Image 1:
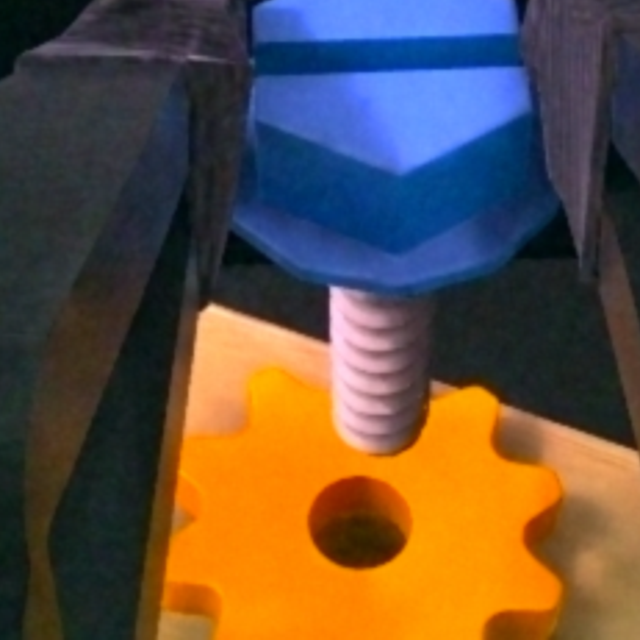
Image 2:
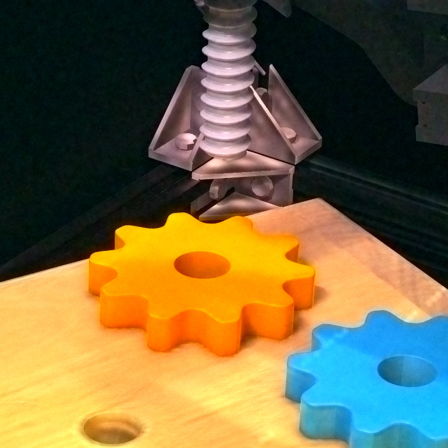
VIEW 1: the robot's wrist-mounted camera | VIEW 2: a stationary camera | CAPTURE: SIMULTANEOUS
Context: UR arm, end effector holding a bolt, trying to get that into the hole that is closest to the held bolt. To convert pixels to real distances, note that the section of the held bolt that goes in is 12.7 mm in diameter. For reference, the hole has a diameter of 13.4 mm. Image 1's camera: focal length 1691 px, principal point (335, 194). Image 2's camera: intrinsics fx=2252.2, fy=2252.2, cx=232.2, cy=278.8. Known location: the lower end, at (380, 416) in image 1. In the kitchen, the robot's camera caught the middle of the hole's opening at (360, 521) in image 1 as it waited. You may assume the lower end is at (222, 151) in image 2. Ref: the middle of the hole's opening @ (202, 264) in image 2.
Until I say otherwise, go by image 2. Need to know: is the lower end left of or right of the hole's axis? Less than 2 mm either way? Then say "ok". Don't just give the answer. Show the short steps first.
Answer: Lower end at (222, 151), hole at (202, 264)
Gap along the axis ≈ 30.5 mm
Pushed straight in, it lands at (217, 266)
Its miss has a component of 15.7 px right
Scale that way ≈ 4.18 px/mm
Offset = 15.7 / 4.18 = 3.8 mm
So: Right

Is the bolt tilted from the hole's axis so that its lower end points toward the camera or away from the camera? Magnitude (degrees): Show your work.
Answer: Lower end at (222, 151)
30 mm back along its center line: (227, 33)
If it were straight, that would be at (228, 32)
The difference has a component of 0.6 px toward the camera
At about 1.78 px/mm, that's 0.6 / 1.78 = 0.3 mm
Its top leans asin(0.3 / 30) = 1° that way, so its lower end points away from the camera
So: 1° away
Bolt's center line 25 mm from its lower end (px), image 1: (383, 285)
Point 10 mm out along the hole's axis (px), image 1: (361, 481)
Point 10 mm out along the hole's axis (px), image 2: (203, 227)
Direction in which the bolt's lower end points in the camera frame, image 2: [-0.04, 0.86, 0.51]
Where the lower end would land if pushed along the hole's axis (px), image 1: (374, 544)
